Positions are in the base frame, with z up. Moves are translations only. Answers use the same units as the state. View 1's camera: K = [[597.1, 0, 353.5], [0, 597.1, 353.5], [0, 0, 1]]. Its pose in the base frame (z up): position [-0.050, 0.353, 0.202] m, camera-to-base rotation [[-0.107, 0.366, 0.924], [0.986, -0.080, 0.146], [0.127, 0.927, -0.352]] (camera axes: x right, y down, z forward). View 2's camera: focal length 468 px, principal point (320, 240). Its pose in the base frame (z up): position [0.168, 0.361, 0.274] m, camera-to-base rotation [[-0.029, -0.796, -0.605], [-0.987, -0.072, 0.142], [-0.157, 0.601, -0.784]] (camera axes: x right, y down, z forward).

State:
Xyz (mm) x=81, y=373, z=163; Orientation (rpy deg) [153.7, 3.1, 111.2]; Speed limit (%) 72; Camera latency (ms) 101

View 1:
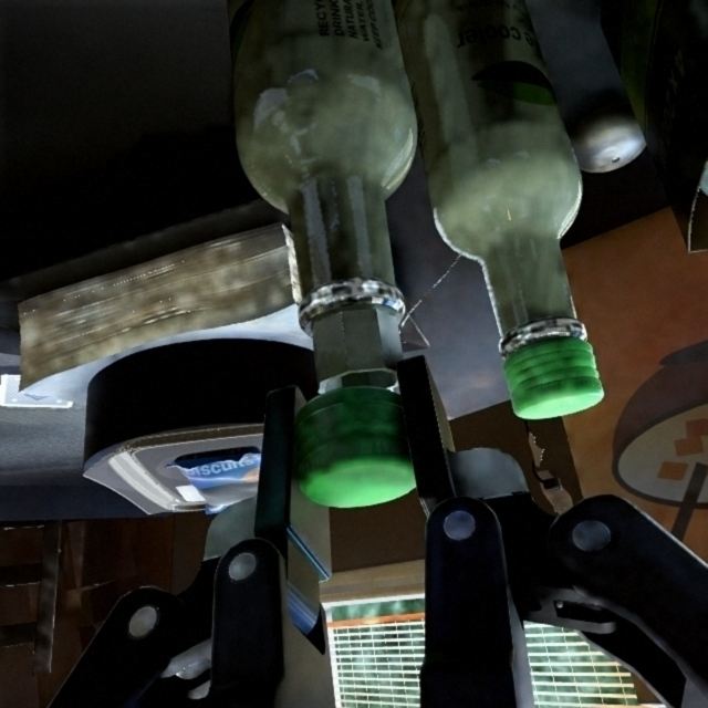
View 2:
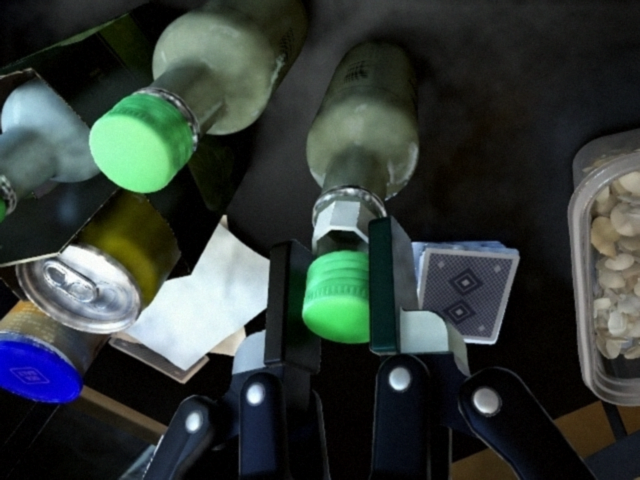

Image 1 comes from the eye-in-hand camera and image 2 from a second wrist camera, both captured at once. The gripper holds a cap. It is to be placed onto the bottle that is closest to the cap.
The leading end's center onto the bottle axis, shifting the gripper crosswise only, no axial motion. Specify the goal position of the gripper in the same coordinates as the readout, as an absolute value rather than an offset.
x=84, y=376, z=163
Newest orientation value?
[153.7, 3.1, 111.2]
